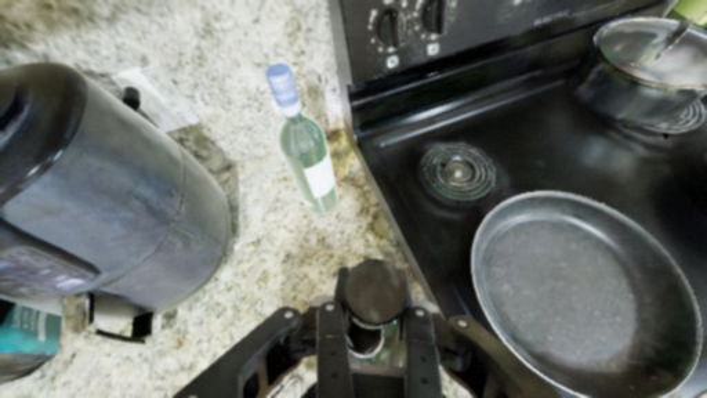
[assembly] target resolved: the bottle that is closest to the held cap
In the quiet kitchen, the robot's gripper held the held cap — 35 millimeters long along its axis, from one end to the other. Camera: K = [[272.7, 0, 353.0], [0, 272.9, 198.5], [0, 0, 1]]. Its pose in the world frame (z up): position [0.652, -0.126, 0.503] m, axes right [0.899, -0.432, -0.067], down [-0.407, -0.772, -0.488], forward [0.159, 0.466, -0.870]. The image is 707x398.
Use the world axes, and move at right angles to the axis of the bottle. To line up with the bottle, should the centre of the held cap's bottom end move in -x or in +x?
-x
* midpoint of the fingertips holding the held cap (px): [371, 280]
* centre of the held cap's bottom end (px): [372, 300]
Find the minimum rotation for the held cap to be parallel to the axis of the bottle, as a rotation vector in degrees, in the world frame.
[-3, -2, 0]
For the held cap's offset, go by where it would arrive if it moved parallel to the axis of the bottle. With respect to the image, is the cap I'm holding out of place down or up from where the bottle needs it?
up
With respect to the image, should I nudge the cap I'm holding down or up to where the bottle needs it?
down
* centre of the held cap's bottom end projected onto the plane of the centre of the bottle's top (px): [372, 307]
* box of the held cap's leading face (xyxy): [346, 274, 398, 329]
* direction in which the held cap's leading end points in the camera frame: [0.01, 0.47, 0.88]
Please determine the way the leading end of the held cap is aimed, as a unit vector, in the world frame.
[-0.04, 0.04, -1.00]
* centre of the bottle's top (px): [361, 331]
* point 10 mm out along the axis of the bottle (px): [360, 329]
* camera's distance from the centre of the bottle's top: 19.8 cm
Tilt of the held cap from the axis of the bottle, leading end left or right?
left
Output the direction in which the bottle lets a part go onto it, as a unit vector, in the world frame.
[0.00, 0.00, -1.00]
